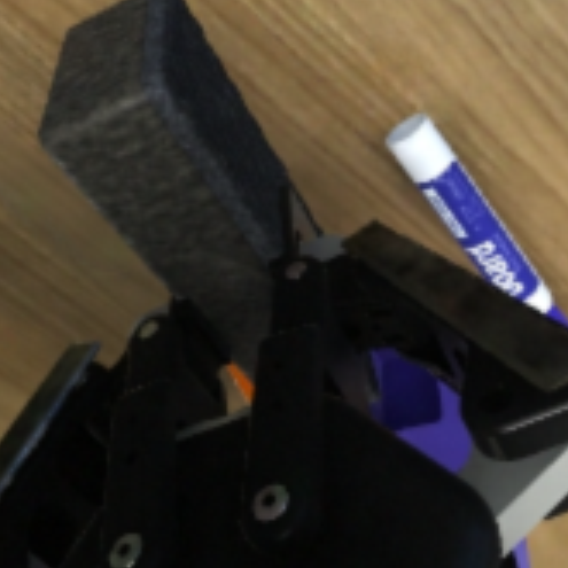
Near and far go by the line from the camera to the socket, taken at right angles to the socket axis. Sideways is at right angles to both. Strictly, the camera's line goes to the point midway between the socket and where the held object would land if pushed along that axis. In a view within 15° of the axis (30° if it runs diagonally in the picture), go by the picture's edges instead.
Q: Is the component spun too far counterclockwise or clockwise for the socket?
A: Counterclockwise
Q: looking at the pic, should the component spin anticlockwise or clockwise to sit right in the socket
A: clockwise
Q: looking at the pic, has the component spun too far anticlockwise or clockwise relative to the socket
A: anticlockwise
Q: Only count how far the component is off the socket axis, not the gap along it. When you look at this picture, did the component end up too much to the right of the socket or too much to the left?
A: left
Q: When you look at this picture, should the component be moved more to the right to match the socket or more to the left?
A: right
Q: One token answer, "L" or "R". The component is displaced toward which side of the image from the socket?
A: L
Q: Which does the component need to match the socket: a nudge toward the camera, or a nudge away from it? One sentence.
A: It needs a nudge away from the camera.
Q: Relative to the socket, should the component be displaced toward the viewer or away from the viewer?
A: Away from the viewer
